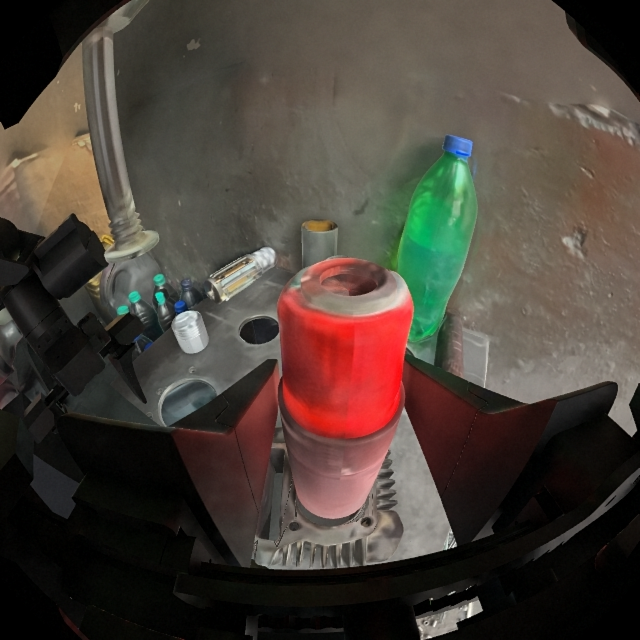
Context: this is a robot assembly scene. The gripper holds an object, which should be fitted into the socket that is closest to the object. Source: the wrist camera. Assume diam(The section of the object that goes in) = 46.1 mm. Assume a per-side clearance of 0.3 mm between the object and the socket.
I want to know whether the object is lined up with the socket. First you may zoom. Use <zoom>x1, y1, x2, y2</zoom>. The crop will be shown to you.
<zoom>180, 260, 510, 590</zoom>
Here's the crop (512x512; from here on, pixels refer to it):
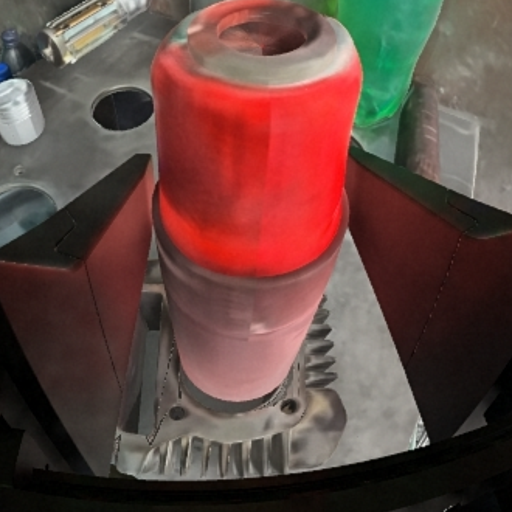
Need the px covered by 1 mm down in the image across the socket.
2.0
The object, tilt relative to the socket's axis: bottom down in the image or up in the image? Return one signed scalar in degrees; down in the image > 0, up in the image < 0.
7
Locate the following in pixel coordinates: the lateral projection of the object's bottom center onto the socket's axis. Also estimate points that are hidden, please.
(236, 349)
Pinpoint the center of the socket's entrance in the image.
(232, 365)
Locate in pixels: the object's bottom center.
(236, 348)
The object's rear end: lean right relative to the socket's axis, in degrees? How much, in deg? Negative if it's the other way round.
-1
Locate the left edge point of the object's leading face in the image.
(179, 348)
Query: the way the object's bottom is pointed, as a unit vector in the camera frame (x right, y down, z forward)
[0.00, 0.81, 0.58]
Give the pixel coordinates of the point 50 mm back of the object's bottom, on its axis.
(242, 292)
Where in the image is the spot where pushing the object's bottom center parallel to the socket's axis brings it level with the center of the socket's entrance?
(232, 364)
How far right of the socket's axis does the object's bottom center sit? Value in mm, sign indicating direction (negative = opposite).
0
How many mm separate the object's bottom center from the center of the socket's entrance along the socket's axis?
Can't tell exactly from nearly end-on: probably 19 to 42 mm. A look from the side would settle it.
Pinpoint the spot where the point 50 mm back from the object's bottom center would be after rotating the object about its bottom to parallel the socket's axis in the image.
(247, 309)
